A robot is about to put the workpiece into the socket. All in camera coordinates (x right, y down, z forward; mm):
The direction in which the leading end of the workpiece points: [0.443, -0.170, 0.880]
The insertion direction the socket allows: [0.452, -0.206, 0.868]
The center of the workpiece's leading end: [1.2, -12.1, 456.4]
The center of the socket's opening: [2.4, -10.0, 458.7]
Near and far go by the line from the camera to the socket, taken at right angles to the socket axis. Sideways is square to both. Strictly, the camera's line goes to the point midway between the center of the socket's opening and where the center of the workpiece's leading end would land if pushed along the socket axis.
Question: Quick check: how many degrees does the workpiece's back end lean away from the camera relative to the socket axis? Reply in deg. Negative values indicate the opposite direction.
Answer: -1
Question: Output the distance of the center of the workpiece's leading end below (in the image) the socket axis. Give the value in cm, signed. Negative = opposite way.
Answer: -0.25
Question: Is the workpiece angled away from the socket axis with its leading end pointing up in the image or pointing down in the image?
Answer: down
